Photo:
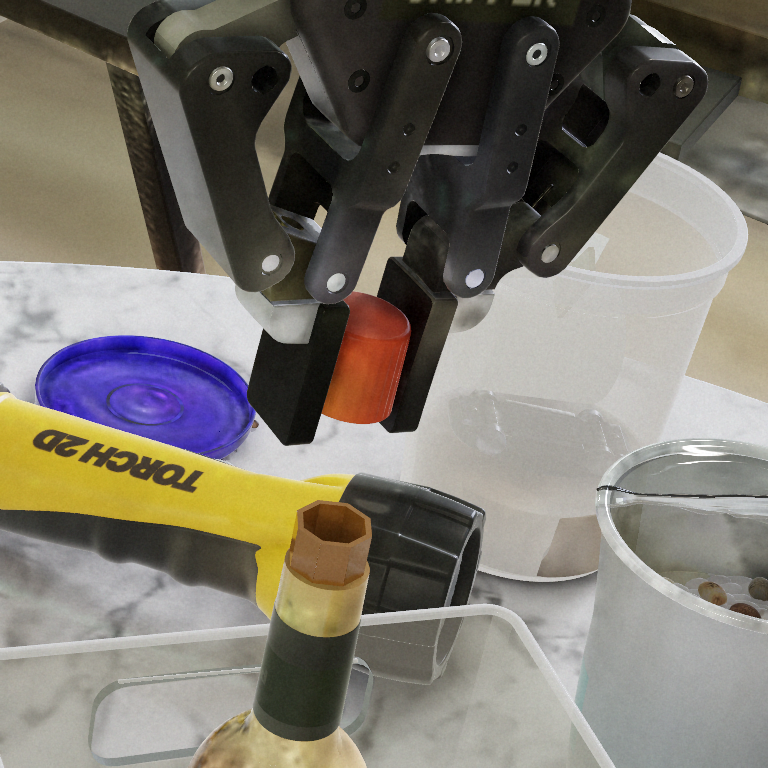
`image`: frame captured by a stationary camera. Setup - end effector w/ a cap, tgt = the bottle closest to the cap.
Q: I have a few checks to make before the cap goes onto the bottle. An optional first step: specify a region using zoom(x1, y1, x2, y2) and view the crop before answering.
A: zoom(130, 230, 520, 620)
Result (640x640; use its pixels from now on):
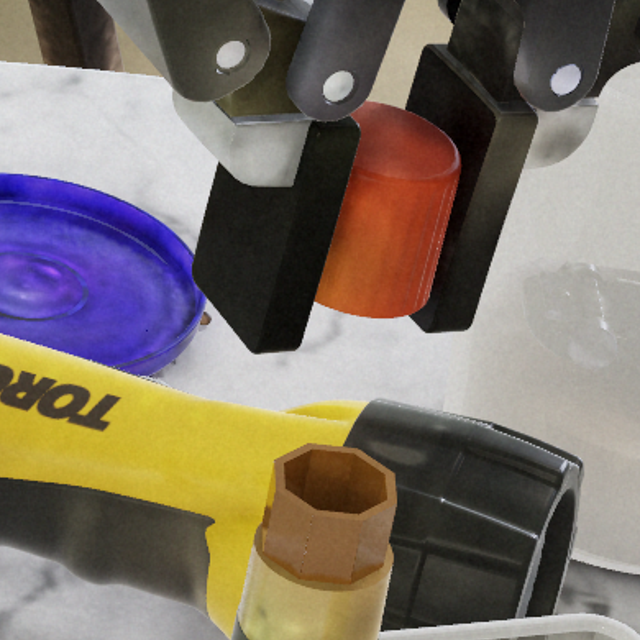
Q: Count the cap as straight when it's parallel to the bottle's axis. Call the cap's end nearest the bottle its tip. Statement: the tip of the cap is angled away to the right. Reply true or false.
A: false
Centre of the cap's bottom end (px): [348, 272]
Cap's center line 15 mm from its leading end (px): [378, 183]
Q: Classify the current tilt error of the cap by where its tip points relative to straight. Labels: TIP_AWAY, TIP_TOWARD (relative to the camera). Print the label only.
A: TIP_TOWARD
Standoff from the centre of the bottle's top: 32 mm
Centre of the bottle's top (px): [335, 481]
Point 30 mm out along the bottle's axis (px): [371, 308]
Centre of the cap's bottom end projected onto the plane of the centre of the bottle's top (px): [311, 458]
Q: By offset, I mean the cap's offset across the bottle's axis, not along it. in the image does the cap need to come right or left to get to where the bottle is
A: right
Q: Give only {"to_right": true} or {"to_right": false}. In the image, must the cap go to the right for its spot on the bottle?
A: {"to_right": true}
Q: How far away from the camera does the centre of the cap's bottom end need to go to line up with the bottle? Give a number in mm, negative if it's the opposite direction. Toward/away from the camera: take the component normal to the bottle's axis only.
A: -5
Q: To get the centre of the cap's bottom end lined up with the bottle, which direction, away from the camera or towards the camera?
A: Towards
